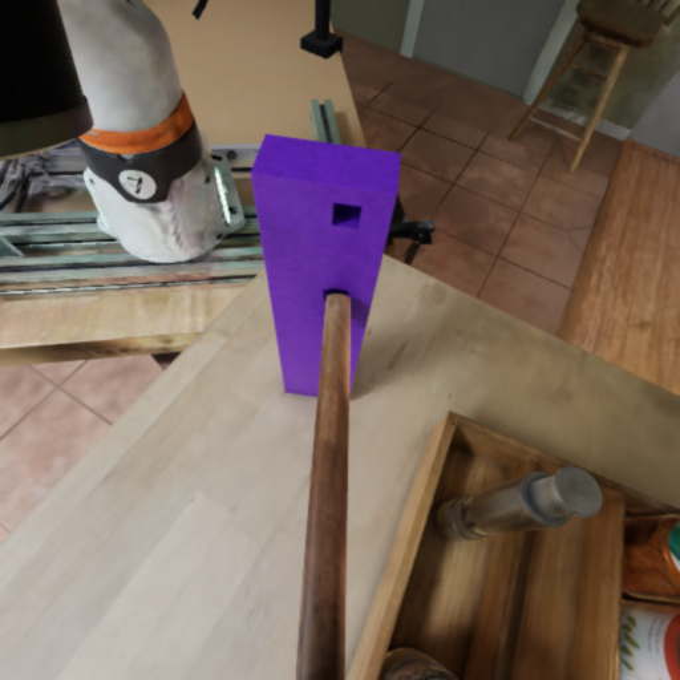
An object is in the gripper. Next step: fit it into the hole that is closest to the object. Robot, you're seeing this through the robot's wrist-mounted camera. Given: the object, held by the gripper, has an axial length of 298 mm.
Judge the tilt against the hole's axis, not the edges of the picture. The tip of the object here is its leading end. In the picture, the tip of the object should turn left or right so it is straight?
right
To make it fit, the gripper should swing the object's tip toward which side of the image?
Right
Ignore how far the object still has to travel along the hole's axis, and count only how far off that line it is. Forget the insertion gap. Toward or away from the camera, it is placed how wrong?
Too much toward the camera
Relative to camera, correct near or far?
Far
